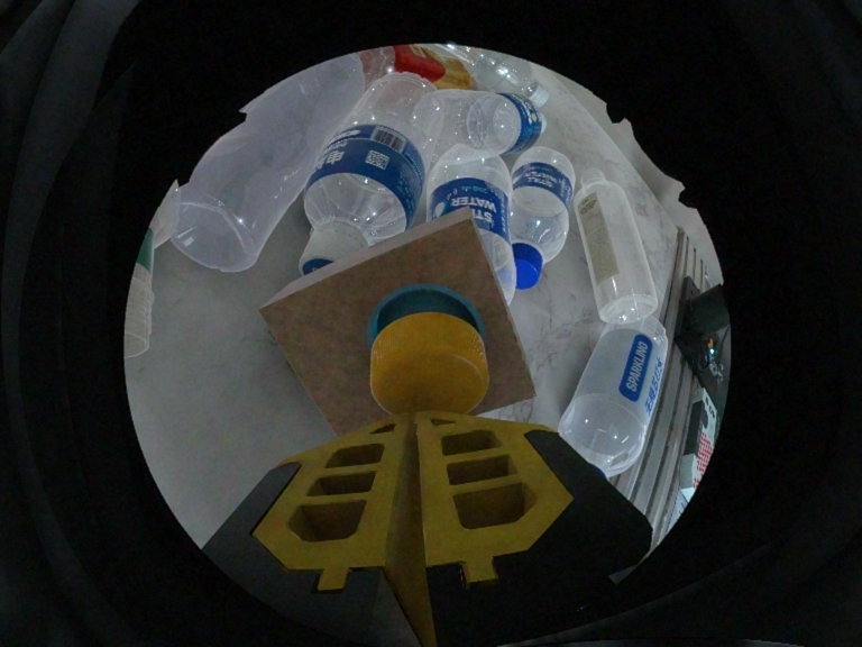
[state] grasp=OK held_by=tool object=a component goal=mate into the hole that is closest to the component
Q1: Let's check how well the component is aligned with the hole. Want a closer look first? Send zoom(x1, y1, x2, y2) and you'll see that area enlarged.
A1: zoom(330, 220, 540, 430)
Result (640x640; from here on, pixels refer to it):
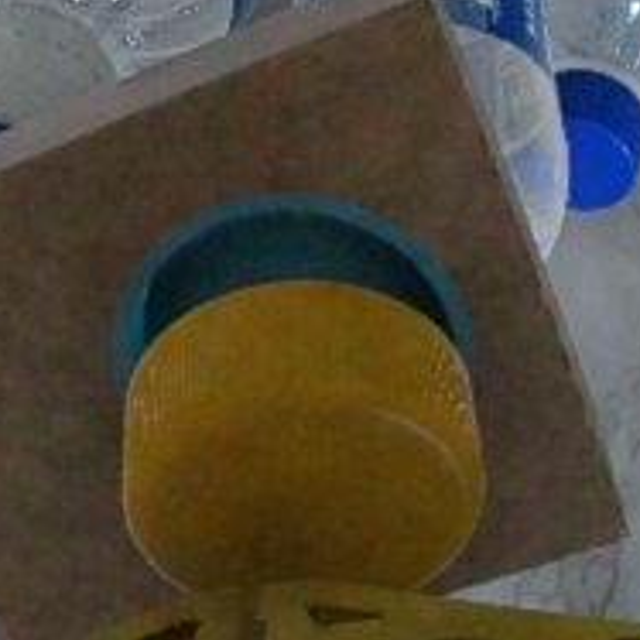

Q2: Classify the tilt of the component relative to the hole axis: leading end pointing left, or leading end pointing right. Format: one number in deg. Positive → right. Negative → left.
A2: -10

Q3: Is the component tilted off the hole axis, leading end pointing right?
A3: No

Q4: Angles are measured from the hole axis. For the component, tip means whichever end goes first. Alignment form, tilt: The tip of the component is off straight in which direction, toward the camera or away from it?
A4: The tip is off straight by 13° toward the camera.

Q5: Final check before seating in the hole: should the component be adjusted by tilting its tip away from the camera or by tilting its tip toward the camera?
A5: It should be adjusted by tilting its tip 13° away from the camera.

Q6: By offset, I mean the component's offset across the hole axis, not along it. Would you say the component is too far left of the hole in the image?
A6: No

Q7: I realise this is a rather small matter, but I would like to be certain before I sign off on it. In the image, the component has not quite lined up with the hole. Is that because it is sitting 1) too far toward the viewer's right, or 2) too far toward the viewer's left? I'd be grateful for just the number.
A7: 1

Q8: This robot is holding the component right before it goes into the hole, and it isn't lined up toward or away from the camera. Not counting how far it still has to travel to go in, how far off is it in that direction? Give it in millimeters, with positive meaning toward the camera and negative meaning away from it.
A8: +2.3 mm
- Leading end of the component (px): x=299, y=417
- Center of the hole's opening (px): x=291, y=367
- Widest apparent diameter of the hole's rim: 329 px
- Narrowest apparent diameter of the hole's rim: 292 px
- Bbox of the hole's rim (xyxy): [128, 211, 456, 505]
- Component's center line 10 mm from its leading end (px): x=304, y=501
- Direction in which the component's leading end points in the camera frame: [-0.05, -0.63, 0.78]
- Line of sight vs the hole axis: 27°
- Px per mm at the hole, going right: 10.2

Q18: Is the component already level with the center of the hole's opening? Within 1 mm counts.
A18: No
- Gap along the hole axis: 13.6 mm
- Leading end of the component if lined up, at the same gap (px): x=277, y=436
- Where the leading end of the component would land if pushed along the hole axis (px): x=311, y=349
